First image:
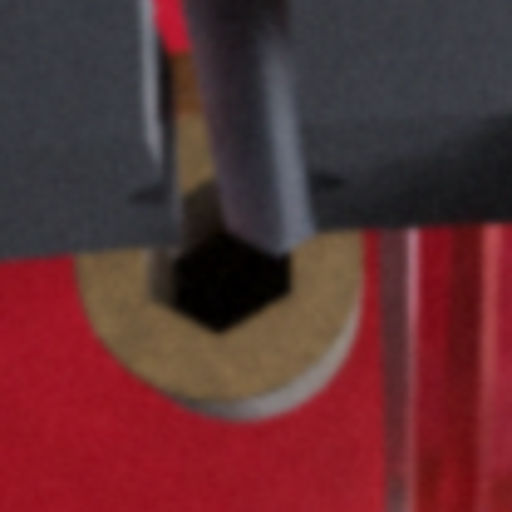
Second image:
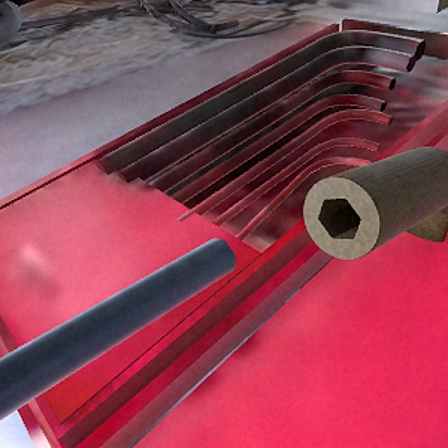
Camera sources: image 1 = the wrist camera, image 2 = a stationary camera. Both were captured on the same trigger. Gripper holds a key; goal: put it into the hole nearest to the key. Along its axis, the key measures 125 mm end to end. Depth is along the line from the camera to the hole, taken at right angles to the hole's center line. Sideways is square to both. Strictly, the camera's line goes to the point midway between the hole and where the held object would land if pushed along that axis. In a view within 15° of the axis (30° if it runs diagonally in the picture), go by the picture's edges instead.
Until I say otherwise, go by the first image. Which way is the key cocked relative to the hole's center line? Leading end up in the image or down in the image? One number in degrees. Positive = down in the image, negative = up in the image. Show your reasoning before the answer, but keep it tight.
Leading end at (277, 198)
30 mm back along its center line: (246, 28)
If it were straight, that would be at (263, 140)
The difference has a component of 113.7 px up in the image
At about 22.68 px/mm, that's 113.7 / 22.68 = 5.0 mm
Its back end leans asin(5.0 / 30) = 10° that way, so its leading end points down in the image
So: 10
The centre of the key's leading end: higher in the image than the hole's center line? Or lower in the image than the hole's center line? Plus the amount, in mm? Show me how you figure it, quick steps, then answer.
Leading end at (277, 198), hole at (218, 255)
Gap along the axis ≈ 27.6 mm
Pushed straight in, it lands at (286, 238)
Its miss has a component of 16.9 px up in the image
Scale that way ≈ 16.94 px/mm
Offset = 16.9 / 16.94 = 1.0 mm
So: 1.0 mm higher
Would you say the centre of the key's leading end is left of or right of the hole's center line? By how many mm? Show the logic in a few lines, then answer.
Leading end at (277, 198), hole at (218, 255)
Gap along the axis ≈ 27.6 mm
Pushed straight in, it lands at (286, 238)
Its miss has a component of 67.8 px right
Scale that way ≈ 16.74 px/mm
Offset = 67.8 / 16.74 = 4.1 mm
So: 4.1 mm right
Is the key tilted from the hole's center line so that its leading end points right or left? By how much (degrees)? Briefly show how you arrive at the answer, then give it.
Leading end at (277, 198)
30 mm back along its center line: (246, 28)
If it were straight, that would be at (263, 140)
The difference has a component of 17.5 px left
At about 22.59 px/mm, that's 17.5 / 22.59 = 0.8 mm
Its back end leans asin(0.8 / 30) = 2° that way, so its leading end points right
So: 2° right
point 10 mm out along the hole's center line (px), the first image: (212, 242)
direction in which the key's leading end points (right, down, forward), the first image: [0.02, 0.33, 0.94]
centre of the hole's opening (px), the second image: (338, 218)
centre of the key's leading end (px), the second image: (224, 253)
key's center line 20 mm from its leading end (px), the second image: (117, 319)
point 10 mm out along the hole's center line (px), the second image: (309, 232)
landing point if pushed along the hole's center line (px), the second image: (320, 213)
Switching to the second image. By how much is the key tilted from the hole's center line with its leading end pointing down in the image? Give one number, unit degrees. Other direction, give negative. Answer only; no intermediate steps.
-7
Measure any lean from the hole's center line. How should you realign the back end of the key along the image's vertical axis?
Tilt it up
